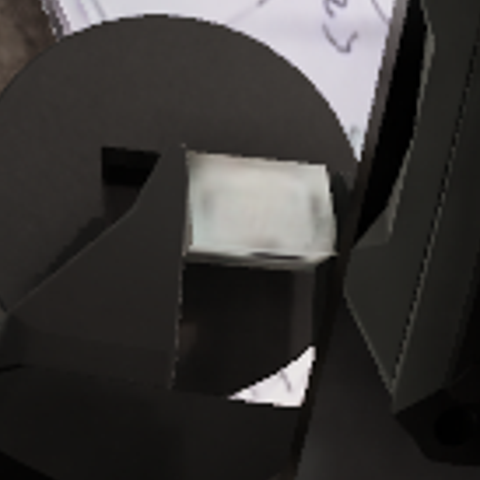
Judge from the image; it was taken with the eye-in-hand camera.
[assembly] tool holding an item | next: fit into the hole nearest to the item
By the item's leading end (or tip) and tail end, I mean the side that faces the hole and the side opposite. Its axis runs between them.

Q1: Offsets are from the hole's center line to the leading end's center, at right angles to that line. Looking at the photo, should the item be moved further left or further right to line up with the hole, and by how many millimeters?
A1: Further left, 12.3 mm
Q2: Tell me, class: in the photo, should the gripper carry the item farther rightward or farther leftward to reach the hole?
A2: It should carry it farther leftward.
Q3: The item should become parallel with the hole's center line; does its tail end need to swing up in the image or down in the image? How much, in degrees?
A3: Up, 2°
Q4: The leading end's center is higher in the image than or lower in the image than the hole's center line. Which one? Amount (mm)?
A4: Lower, 6.5 mm
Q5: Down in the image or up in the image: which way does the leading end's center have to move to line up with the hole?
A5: Up
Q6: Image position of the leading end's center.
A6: (243, 224)
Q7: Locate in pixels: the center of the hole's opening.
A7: (172, 197)
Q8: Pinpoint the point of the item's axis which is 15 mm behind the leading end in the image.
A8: (260, 206)
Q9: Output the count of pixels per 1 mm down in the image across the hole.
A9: 5.1
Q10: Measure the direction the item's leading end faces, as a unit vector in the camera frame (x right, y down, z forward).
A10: [-0.20, 0.37, 0.91]
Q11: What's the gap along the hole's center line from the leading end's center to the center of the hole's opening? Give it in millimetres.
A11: 7.3 mm
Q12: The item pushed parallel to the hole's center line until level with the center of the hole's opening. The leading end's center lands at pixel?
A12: (235, 234)
